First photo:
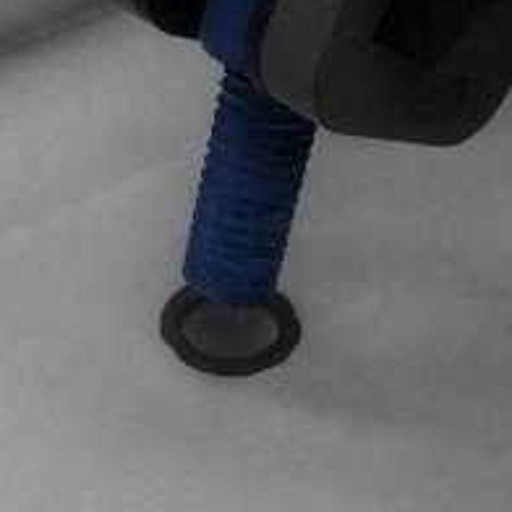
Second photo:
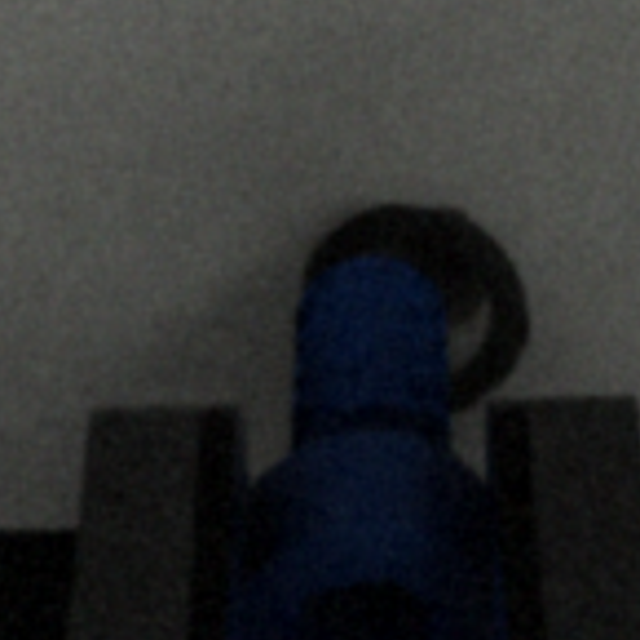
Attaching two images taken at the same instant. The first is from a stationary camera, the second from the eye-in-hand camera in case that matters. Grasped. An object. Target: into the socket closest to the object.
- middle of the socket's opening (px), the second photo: [412, 313]
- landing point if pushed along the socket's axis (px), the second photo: [378, 277]
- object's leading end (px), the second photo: [371, 315]
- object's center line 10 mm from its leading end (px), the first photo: [251, 177]
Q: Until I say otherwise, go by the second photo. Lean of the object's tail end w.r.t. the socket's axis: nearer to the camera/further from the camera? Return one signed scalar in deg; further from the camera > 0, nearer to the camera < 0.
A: 13.6
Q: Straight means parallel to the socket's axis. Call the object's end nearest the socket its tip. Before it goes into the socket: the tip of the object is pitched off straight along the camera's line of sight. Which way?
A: Toward the lens
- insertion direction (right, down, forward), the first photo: [0.05, 0.75, 0.66]
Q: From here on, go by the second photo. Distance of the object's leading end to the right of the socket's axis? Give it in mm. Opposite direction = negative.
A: -2
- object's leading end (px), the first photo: [227, 282]
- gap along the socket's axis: 8 mm
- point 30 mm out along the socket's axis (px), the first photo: [244, 32]
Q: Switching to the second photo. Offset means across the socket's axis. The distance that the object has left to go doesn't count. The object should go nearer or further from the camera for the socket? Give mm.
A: Further, 2 mm.
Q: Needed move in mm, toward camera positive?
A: -2 mm
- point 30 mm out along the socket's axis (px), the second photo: [385, 499]
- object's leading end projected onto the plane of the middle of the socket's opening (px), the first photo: [224, 345]
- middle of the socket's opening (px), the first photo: [229, 323]
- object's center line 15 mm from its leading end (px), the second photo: [373, 473]
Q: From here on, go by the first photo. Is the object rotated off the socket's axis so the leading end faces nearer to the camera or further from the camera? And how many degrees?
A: 12.0° nearer
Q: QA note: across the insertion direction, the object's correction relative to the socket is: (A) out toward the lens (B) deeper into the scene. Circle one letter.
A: B
